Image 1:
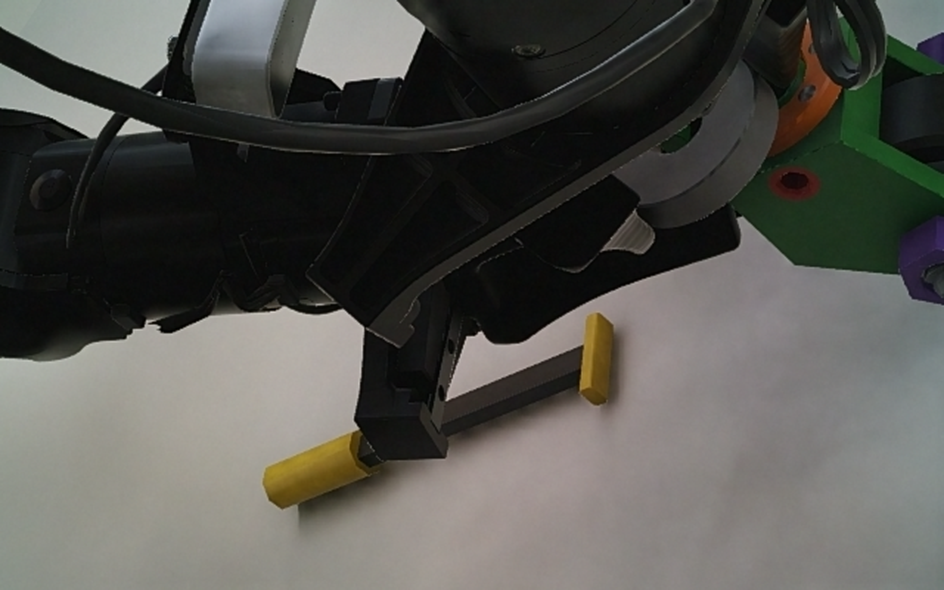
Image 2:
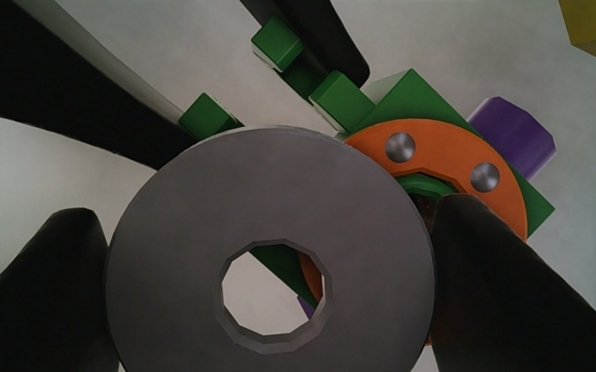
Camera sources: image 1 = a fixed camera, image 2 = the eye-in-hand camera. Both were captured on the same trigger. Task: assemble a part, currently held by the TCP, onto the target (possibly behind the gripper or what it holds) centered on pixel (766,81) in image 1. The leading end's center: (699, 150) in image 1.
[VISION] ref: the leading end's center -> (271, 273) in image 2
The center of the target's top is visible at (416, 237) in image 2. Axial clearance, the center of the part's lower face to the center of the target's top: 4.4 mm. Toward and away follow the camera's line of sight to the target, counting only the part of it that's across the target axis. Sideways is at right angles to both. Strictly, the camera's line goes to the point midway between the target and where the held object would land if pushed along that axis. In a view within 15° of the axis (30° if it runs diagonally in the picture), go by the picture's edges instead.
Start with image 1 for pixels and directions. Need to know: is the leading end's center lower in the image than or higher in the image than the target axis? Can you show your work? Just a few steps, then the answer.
Leading end at (699, 150), target at (766, 81)
Gap along the axis ≈ 4.4 mm
Pushed straight on, it lands at (710, 160)
Its miss has a component of 95.2 px toward the bottom of the picture
Scale that way ≈ 4.0 px/mm
Offset = 95.2 / 4.0 = 23.8 mm
Answer: lower
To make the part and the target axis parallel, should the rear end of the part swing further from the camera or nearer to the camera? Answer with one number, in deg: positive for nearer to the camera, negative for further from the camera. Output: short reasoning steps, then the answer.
Leading end at (699, 150)
10 mm back along its center line: (677, 128)
If it were straight, that would be at (675, 127)
The difference has a component of 1.1 px nearer to the camera
At about 2.21 px/mm, that's 1.1 / 2.21 = 0.5 mm
Its rear end leans asin(0.5 / 10) = 3° that way, so its leading end points further from the camera
Answer: -3
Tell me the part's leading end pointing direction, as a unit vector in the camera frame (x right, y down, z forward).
[0.64, 0.52, 0.57]
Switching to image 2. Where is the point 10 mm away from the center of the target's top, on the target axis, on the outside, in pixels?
(435, 251)
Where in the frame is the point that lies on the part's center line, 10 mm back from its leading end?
(273, 296)
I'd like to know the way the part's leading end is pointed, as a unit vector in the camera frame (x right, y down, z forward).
[-0.07, -0.16, 0.98]
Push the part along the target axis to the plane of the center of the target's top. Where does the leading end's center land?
(271, 265)
